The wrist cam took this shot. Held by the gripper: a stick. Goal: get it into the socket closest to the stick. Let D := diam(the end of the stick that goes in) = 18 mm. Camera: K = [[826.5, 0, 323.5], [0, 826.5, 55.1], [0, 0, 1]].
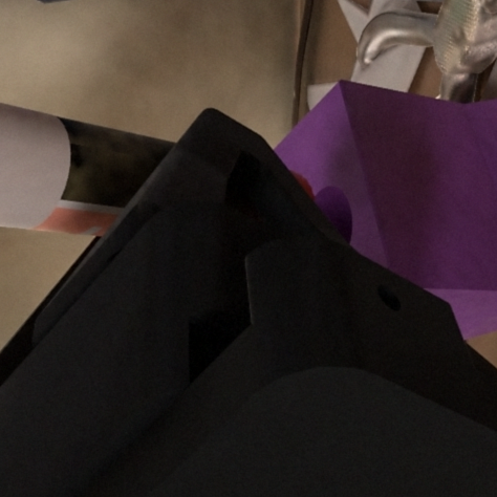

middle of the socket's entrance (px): (327, 227)
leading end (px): (287, 209)
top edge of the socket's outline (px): (331, 185)
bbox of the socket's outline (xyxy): [305, 186, 352, 270]
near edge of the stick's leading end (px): (317, 212)
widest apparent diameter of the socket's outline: 84 px
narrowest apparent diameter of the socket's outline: 47 px
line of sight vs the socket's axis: 55.2°
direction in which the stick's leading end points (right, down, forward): [0.61, 0.24, 0.76]
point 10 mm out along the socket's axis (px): (290, 224)

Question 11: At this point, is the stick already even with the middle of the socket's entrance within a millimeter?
no
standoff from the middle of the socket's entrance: 14 mm
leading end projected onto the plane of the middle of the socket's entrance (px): (339, 214)
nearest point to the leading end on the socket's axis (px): (275, 223)

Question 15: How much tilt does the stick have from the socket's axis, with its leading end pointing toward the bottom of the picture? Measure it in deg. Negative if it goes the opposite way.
2.2

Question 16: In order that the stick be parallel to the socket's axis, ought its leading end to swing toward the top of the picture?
yes

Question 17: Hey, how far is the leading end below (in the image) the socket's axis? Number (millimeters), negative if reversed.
-3

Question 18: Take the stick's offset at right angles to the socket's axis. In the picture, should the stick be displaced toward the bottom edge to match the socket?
Yes

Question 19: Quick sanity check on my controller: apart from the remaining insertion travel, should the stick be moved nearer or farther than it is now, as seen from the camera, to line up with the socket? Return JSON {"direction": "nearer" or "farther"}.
{"direction": "farther"}

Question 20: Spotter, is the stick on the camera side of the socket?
Yes

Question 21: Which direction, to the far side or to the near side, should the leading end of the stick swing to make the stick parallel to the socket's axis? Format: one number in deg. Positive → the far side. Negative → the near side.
-17.6

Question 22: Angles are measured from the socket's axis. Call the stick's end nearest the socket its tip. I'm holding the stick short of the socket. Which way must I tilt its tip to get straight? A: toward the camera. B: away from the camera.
A
